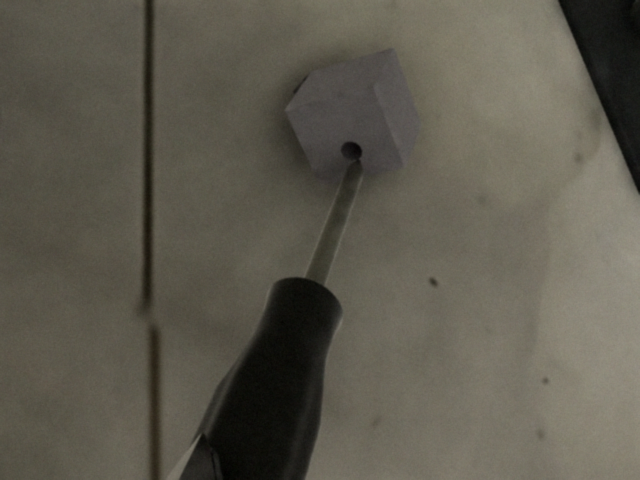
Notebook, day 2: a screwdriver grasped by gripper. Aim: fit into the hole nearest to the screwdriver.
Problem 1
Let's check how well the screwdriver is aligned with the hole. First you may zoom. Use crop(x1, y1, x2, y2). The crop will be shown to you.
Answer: crop(300, 110, 420, 230)
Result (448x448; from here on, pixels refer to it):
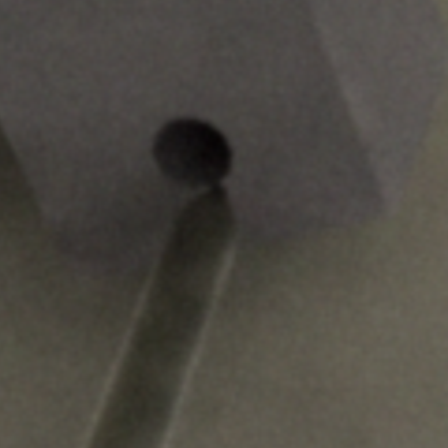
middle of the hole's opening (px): x=192, y=153
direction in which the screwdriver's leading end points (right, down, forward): [0.23, -0.58, 0.78]
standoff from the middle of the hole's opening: 0.30 cm
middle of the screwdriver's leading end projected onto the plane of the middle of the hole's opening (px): x=228, y=170

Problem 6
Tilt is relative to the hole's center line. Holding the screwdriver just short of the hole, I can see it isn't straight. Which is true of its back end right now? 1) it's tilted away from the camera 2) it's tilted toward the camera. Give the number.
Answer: 2

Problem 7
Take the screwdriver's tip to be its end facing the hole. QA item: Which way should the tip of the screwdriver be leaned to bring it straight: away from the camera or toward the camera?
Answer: The tip should be leaned 3.9° toward the camera.

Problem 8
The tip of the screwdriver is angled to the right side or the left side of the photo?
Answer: It is angled to the left side.

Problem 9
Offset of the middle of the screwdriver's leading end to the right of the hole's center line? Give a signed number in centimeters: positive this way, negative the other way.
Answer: 0.31

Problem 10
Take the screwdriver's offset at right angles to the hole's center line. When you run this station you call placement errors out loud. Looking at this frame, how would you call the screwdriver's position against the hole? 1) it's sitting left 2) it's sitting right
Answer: 2
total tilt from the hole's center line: 4.6°
